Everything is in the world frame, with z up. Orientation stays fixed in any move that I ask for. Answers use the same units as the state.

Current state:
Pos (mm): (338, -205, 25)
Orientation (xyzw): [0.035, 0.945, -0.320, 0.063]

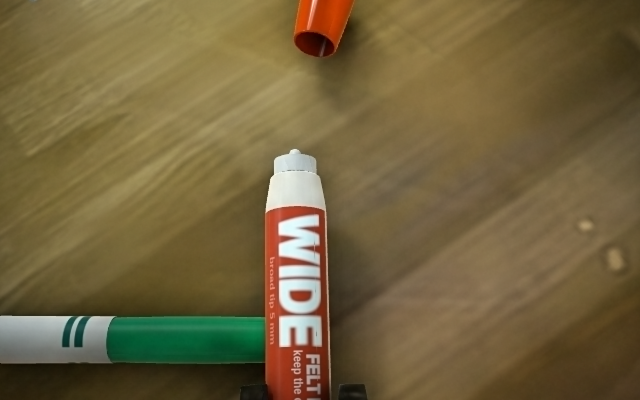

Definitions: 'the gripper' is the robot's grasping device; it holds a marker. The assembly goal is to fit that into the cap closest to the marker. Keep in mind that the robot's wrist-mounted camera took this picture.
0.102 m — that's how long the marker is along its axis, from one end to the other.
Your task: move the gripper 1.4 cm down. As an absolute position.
(338, -205, 11)
